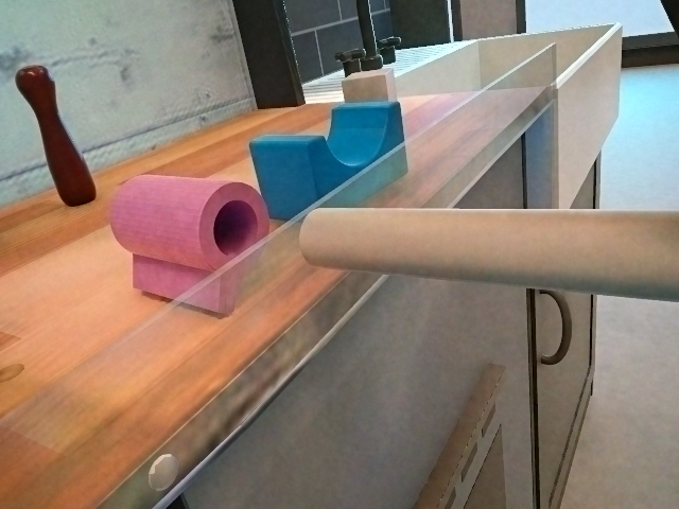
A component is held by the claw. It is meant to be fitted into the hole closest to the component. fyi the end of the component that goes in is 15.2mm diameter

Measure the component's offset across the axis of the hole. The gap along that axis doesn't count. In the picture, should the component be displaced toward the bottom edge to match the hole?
Yes
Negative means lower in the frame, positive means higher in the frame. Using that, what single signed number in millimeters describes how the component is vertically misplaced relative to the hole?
+0.7 mm
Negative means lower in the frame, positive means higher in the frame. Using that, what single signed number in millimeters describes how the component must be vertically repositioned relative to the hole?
-0.7 mm
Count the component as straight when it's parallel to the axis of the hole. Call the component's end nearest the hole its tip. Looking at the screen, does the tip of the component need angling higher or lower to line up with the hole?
Higher
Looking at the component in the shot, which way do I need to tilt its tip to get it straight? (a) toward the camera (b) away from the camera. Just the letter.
a
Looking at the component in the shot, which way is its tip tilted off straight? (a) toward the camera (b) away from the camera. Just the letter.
b
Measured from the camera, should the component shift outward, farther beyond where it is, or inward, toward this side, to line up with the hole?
Inward
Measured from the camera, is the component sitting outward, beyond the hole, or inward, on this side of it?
Outward
